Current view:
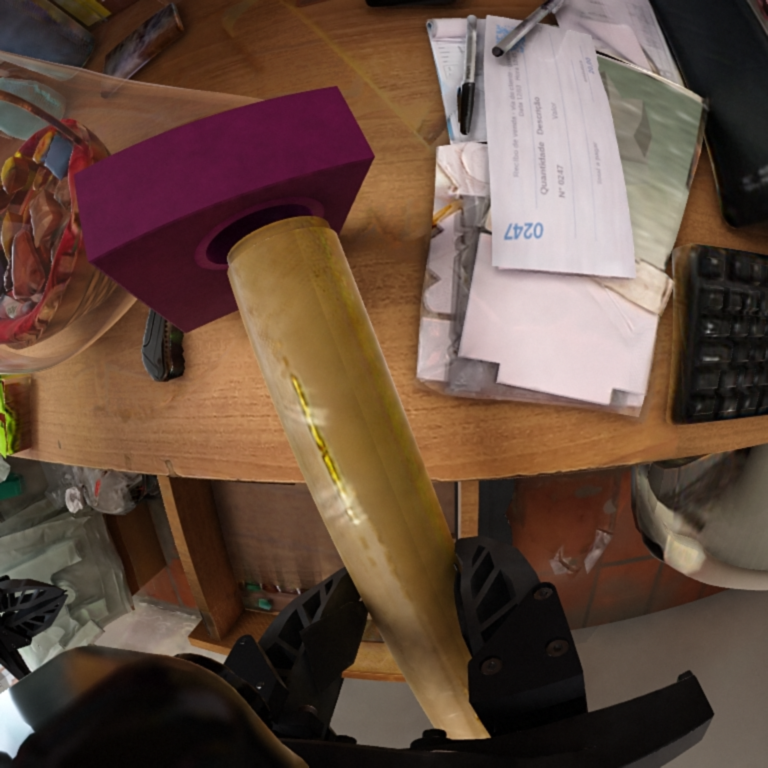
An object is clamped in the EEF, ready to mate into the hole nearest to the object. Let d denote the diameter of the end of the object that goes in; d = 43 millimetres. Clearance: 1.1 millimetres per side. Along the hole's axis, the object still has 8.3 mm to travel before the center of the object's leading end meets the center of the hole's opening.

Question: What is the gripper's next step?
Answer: Tilt the object's rear end 3° right, pivoting on its leading end. Move the object 5 mm left and 6 mm to the far side. Then push it straight in.

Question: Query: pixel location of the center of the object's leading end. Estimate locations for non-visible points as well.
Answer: (278,243)

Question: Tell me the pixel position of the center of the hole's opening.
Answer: (260,236)

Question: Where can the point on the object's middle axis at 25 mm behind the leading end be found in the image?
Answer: (300,304)

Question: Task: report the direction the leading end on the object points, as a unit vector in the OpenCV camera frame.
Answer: [-0.36, -0.93, -0.06]

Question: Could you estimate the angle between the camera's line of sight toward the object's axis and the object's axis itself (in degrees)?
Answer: 69°

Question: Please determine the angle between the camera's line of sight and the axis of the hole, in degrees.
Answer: 67°

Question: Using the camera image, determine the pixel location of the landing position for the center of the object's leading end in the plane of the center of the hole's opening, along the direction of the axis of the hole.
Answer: (271,225)

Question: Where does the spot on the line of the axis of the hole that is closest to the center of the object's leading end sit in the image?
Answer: (267,254)

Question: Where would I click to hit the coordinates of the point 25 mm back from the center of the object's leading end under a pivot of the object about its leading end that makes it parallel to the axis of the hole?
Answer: (302,303)
